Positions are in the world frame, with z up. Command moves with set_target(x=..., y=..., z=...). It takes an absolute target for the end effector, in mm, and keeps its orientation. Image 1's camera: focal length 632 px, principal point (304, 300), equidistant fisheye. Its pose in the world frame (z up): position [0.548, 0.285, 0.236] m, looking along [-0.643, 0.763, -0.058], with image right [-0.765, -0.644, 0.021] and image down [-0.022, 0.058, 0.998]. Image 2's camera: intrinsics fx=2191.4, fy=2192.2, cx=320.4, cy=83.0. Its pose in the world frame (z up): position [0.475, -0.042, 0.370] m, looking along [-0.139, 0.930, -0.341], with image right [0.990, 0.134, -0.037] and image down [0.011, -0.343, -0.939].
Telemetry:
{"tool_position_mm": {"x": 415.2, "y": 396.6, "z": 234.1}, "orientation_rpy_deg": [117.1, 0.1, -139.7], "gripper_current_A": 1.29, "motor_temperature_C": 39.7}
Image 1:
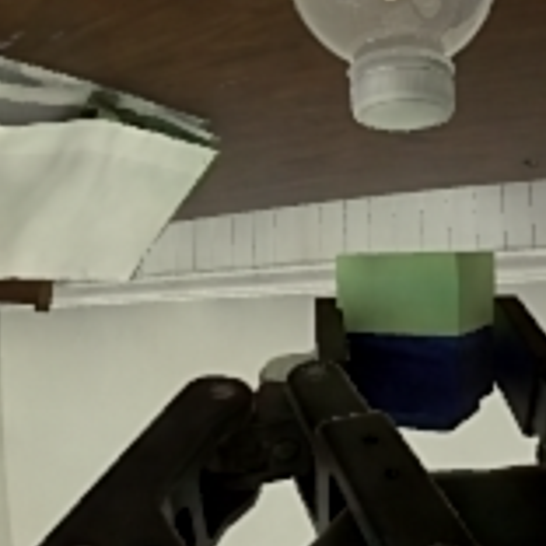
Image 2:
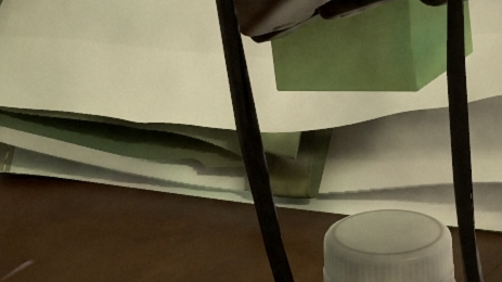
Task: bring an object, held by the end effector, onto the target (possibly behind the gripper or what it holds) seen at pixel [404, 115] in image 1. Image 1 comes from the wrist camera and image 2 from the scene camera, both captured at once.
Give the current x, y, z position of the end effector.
{"x": 415.2, "y": 396.6, "z": 234.1}
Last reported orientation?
[117.1, 0.1, -139.7]
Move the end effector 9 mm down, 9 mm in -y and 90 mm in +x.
set_target(x=505.2, y=387.6, z=225.1)
